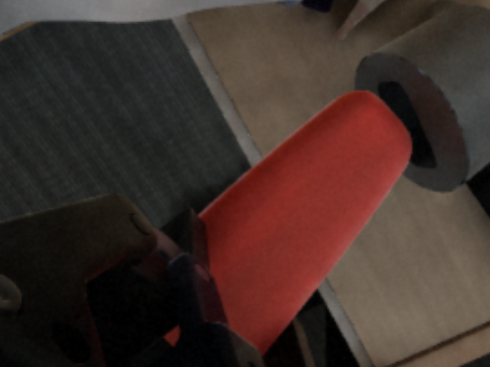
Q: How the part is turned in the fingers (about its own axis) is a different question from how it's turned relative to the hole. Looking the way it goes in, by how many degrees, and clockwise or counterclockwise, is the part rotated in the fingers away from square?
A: It's rotated 15° counterclockwise away from square.

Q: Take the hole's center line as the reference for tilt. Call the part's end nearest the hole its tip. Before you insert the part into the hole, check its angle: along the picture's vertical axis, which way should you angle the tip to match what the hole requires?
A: Down

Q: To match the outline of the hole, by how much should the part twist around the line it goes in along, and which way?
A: Clockwise, 14°.

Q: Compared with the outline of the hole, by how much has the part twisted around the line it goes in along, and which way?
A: Anticlockwise, 14°.

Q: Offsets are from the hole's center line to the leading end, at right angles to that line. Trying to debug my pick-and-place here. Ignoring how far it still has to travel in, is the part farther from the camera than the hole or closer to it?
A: Closer

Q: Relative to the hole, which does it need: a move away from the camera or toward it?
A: away

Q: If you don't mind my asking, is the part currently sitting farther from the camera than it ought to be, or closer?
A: closer

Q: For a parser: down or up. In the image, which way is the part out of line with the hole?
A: up
